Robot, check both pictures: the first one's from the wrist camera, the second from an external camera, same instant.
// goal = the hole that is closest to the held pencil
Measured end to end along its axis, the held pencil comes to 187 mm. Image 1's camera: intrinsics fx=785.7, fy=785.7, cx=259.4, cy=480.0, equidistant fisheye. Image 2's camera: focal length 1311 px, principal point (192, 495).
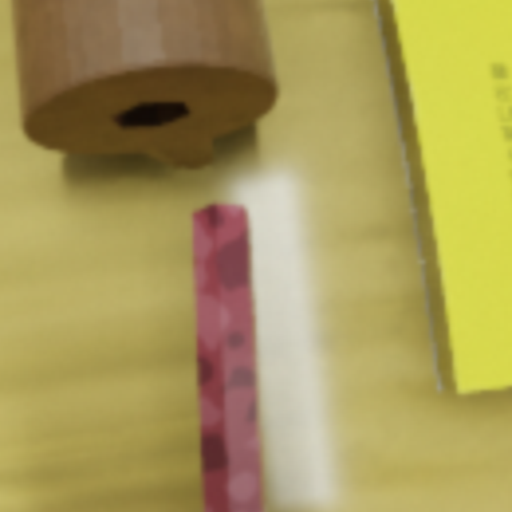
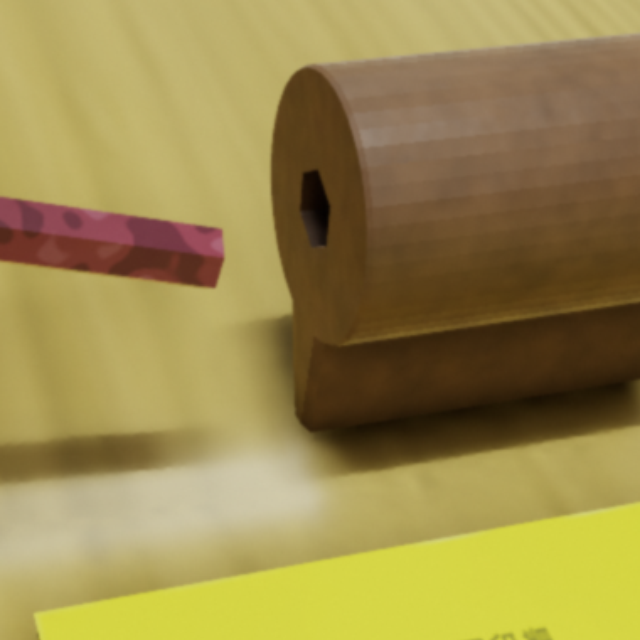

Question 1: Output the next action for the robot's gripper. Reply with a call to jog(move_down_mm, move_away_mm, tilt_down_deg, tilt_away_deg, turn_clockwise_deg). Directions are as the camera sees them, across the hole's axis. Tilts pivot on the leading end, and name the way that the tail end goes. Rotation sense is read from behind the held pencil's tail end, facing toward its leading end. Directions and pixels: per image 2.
jog(-4.0, 5.1, 14, 4, 0)
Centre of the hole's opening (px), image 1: (151, 115)
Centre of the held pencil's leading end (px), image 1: (221, 215)
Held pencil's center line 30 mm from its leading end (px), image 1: (233, 470)
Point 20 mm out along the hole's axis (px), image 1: (173, 275)
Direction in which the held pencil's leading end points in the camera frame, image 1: [-0.05, -0.99, 0.09]
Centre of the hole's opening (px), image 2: (314, 209)
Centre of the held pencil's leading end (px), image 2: (213, 259)
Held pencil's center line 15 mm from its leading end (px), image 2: (76, 240)
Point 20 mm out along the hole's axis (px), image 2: (141, 230)
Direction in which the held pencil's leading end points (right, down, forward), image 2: [0.94, 0.07, 0.32]
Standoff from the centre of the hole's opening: 13.8 mm
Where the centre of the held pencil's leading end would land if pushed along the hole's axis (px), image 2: (334, 243)
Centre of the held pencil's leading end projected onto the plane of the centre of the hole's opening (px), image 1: (205, 107)
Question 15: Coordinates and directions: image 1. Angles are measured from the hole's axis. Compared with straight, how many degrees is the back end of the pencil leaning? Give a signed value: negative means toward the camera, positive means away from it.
-13°
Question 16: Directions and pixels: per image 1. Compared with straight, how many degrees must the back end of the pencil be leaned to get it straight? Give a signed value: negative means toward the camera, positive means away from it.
+13°
